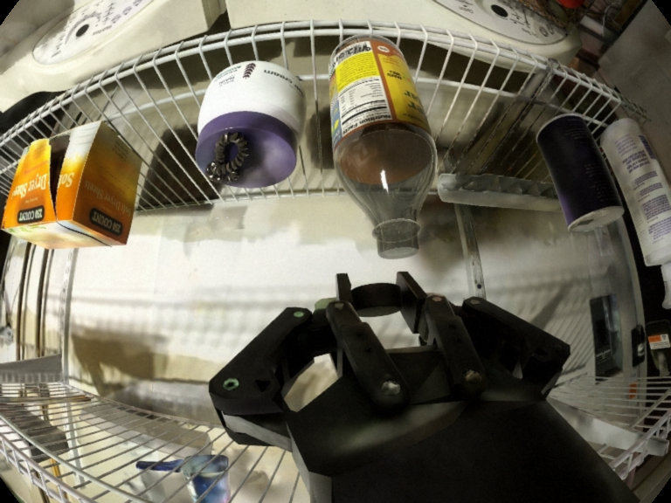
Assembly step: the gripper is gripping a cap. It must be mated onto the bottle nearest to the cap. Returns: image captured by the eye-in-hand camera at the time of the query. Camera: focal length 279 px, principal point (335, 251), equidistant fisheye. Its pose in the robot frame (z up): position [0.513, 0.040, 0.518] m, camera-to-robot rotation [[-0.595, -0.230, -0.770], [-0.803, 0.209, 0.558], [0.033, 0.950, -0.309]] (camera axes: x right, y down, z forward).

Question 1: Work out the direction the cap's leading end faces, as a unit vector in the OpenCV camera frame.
[-0.05, -0.90, 0.43]
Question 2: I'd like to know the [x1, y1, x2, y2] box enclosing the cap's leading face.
[349, 282, 400, 298]
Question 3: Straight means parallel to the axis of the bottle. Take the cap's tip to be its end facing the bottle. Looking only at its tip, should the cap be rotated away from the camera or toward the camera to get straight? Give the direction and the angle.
Toward the camera, 7°
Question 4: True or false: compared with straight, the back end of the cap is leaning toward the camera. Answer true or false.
true
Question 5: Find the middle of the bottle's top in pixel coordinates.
(398, 253)
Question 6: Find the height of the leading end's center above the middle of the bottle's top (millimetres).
19 mm
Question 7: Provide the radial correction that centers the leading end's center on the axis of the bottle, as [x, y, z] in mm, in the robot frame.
[-0.4, -17.1, 0.0]
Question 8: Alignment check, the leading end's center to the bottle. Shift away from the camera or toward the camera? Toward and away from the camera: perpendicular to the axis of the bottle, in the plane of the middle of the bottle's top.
Toward
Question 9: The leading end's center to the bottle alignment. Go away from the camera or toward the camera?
Toward
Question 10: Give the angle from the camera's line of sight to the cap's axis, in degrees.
74°
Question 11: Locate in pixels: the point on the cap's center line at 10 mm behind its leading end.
(376, 307)
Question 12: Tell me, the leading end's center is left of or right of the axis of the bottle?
Left
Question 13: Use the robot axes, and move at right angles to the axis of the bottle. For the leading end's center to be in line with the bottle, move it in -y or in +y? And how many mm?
-y, 17 mm
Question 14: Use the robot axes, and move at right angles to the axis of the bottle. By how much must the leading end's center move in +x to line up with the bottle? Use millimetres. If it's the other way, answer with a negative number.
0
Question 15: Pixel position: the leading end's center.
(374, 290)
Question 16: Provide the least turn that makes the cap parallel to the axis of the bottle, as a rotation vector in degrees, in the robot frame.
[-5, -5, 0]
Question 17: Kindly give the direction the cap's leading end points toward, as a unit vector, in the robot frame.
[-0.09, 0.09, -0.99]
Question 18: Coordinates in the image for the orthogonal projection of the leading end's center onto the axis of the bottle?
(402, 286)
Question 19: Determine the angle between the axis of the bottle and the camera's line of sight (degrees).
73°
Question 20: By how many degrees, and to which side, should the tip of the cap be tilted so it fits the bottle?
2° to the right
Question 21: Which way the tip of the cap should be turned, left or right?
It should be turned to the right.
